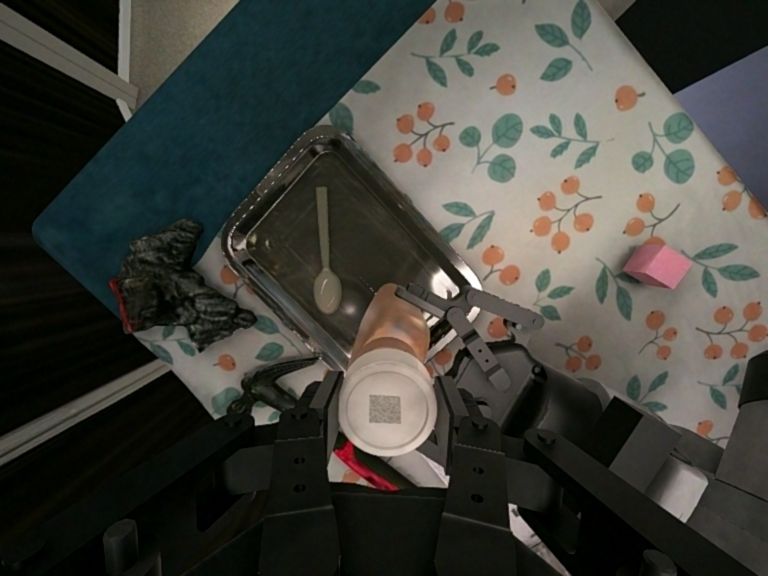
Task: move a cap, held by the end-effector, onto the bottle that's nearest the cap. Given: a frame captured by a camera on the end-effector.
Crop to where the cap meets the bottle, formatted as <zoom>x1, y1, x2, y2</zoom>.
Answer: <zoom>310, 290, 480, 460</zoom>
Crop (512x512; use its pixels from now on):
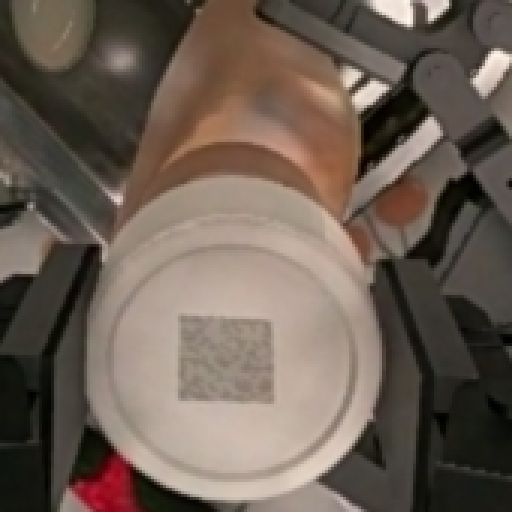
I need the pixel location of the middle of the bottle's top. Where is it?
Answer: (232, 275)
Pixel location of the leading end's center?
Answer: (233, 307)
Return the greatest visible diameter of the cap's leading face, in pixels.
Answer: 275
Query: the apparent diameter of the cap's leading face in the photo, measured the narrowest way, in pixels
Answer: 259
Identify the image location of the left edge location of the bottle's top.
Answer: (123, 276)
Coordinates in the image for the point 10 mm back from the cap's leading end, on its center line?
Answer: (232, 338)
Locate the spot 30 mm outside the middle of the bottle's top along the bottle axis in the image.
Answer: (233, 359)
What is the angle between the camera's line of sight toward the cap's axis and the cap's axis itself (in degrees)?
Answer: 24
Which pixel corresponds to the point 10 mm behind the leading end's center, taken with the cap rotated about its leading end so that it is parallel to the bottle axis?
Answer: (233, 337)
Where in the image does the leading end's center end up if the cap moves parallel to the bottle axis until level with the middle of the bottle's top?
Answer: (232, 257)
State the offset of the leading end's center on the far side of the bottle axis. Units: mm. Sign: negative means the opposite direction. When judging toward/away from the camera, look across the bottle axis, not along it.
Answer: -3.2
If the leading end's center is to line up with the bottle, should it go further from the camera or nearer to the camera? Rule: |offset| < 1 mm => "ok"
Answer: Further
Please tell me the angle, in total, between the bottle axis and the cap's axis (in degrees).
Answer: 1
